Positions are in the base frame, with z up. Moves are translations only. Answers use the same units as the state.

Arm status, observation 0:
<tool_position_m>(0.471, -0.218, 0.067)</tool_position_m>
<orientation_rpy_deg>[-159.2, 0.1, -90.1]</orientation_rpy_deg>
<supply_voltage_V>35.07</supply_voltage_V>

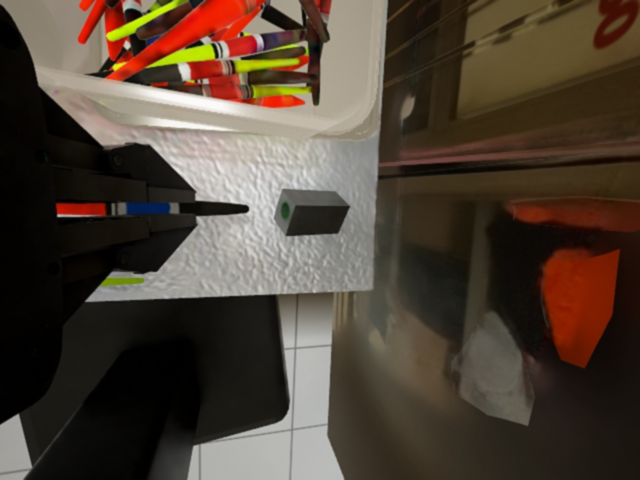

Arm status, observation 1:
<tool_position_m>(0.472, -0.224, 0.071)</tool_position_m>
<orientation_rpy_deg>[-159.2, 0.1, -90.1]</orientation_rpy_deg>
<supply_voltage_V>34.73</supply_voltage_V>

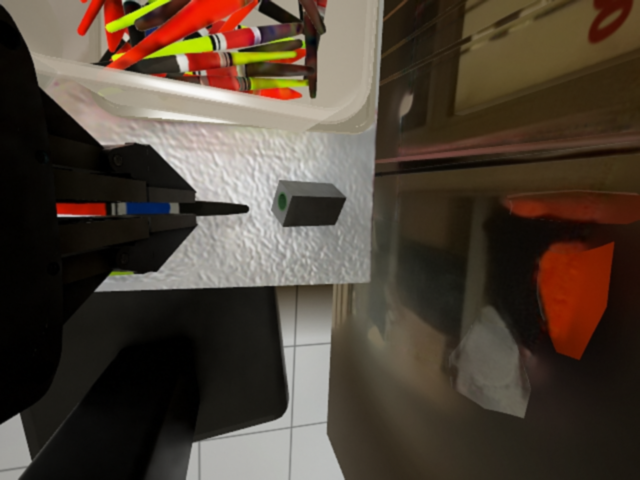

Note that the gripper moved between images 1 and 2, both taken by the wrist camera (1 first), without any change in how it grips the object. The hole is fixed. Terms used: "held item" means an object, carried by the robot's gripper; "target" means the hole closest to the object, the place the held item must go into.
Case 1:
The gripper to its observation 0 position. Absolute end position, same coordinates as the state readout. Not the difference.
(0.471, -0.218, 0.067)
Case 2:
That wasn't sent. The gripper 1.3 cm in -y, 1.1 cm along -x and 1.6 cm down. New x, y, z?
(0.461, -0.237, 0.055)
